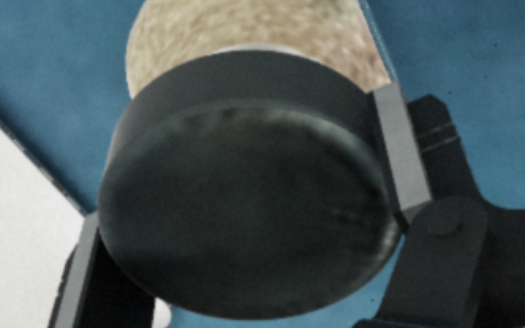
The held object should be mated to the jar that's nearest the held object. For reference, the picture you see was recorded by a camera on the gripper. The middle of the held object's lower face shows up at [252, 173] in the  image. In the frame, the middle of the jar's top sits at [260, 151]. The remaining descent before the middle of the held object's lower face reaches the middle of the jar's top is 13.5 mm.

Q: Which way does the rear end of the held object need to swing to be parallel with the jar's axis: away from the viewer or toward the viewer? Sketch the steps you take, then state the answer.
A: Leading end at [252, 173]
10 mm back along its center line: [252, 202]
If it were straight, that would be at [246, 191]
The difference has a component of 10.4 px away from the viewer
At about 4.05 px/mm, that's 10.4 / 4.05 = 2.6 mm
Its rear end leans asin(2.6 / 10) = 15° that way, so its leading end points toward the viewer
=> toward

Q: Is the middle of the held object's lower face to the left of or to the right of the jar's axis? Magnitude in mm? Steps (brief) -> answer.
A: Leading end at [252, 173], jar at [260, 151]
Gap along the axis ≈ 13.5 mm
Pushed straight on, it lands at [259, 152]
Its miss has a component of 0.2 px to the left
Scale that way ≈ 3.97 px/mm
Offset = 0.2 / 3.97 = 0.1 mm
=> 0.1 mm left
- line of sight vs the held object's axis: 41°
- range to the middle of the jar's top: 16.2 cm
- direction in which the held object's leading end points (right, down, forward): [-0.01, -0.69, 0.72]
